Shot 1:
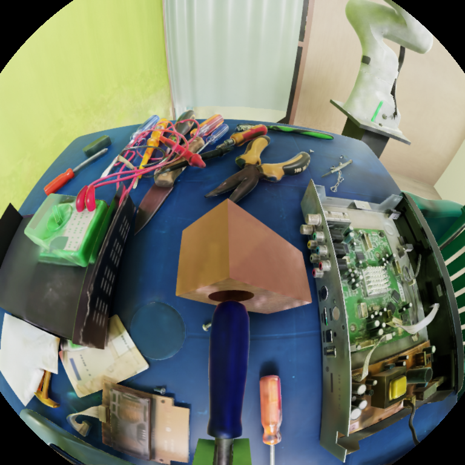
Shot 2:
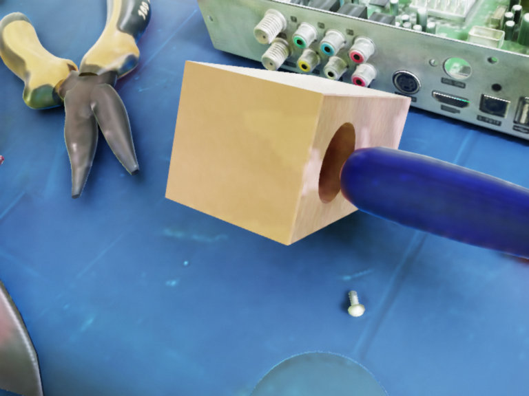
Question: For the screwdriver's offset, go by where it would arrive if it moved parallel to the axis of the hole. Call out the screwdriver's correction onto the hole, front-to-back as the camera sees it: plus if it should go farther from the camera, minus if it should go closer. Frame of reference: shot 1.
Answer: -3 mm
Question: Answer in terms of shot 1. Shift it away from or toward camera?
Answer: Toward
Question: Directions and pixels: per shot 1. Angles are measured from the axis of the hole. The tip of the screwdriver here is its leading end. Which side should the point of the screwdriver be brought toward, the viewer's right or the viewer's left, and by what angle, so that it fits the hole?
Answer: The viewer's left, 4°
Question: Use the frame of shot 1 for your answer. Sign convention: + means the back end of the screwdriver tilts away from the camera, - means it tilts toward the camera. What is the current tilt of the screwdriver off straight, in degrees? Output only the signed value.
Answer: -8
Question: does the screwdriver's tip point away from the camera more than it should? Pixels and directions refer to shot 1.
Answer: yes
